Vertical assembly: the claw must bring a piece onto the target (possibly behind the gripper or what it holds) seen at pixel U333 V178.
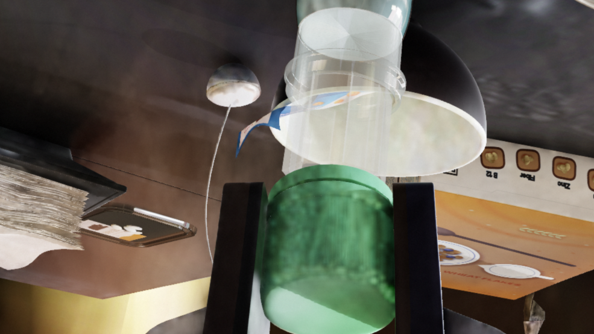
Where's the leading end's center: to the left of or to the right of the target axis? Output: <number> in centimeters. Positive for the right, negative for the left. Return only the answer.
0.0

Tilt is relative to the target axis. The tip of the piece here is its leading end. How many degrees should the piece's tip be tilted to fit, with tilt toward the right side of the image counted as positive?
4.1°

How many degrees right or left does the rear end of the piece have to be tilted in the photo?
4.1° left.

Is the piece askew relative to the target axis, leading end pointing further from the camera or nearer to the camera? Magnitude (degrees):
further, 20.2 degrees

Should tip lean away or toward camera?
toward
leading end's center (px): (331, 204)
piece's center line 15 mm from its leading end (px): (329, 271)
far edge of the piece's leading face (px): (328, 240)
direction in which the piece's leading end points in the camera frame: [0.04, -0.72, 0.69]
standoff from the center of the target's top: 0.5 cm
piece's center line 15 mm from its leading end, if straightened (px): (322, 281)
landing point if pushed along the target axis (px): (333, 179)
